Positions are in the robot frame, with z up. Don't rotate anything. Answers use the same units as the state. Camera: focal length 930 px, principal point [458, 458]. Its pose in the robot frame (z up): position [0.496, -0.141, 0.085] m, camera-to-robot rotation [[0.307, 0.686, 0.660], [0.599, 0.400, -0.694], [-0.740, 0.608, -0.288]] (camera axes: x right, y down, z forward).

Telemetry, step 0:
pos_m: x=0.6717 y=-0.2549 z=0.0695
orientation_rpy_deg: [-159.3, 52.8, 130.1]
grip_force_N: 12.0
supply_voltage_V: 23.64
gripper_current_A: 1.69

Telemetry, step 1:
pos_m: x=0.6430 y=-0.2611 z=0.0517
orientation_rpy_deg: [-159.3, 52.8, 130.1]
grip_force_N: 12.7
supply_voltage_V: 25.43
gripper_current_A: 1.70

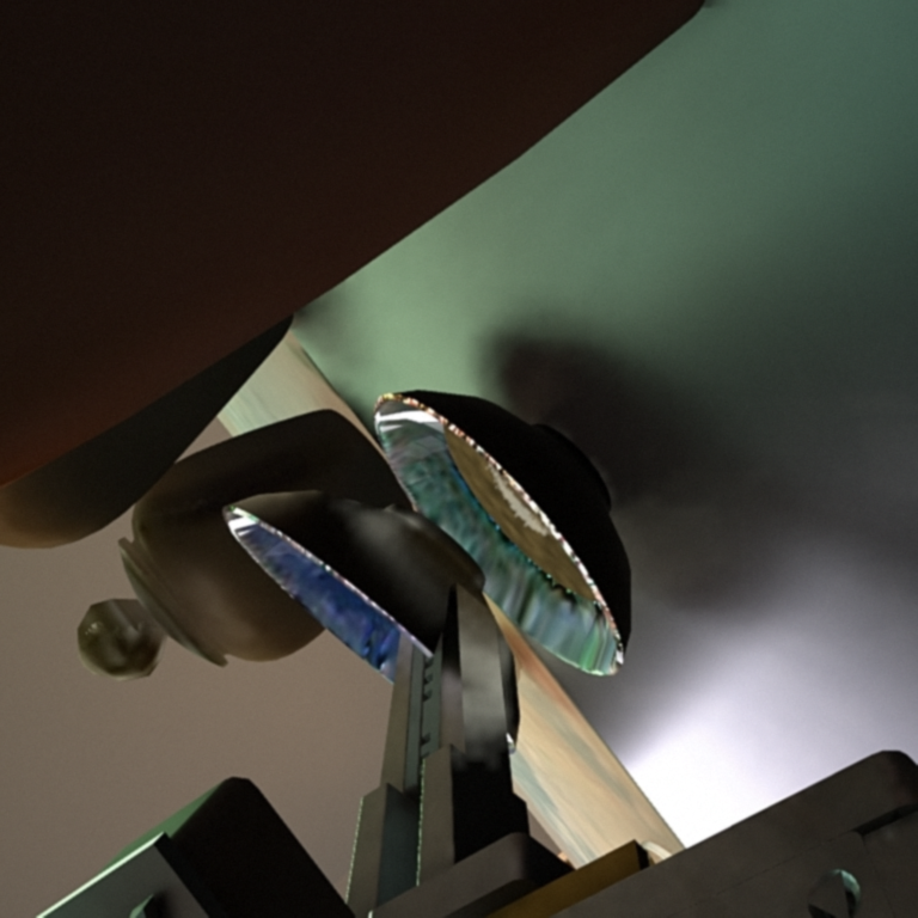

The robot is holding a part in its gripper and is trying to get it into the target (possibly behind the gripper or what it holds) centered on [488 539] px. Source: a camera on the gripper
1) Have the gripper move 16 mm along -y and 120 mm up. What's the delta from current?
x=0.0000 y=-0.0160 z=0.1200
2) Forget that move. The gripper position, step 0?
x=0.6717 y=-0.2549 z=0.0695
